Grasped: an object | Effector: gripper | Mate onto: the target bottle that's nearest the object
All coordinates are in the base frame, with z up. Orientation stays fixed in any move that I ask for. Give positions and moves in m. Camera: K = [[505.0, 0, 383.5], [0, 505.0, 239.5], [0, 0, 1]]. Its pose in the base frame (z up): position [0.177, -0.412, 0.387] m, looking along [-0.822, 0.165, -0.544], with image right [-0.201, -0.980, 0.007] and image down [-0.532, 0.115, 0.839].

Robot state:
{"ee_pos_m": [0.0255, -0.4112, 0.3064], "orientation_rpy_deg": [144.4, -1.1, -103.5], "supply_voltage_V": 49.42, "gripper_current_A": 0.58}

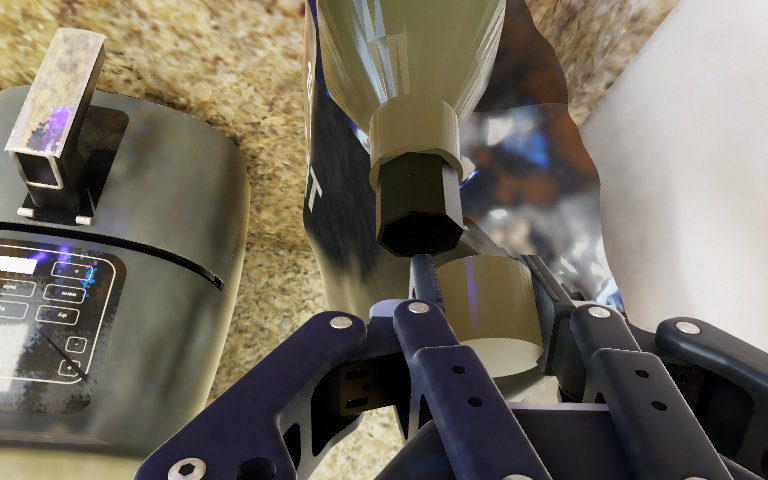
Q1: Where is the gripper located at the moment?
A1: [0.0255, -0.4112, 0.3064]
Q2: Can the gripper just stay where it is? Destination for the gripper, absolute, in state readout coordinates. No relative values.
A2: [0.0255, -0.4112, 0.3064]
